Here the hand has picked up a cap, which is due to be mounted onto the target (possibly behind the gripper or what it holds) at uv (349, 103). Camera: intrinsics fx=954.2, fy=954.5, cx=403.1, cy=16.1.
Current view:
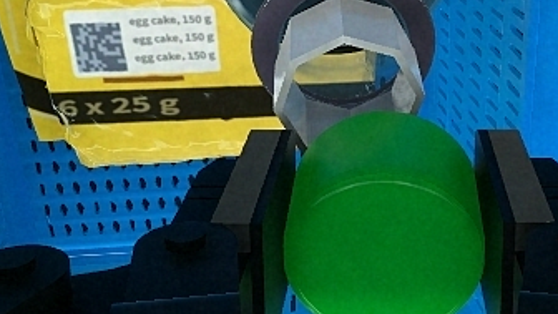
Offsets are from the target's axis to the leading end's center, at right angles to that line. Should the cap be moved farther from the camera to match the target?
No
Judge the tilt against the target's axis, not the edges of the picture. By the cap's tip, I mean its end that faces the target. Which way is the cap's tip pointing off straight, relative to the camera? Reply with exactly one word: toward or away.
away
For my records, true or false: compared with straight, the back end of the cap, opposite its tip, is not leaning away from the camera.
True
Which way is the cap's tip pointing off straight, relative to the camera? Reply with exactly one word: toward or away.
away
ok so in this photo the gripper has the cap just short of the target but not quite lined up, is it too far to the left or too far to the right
too far to the right
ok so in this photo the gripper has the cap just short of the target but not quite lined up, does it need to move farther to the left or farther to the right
farther to the left
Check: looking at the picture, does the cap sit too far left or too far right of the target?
Too far right
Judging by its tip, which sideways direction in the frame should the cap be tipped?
Left
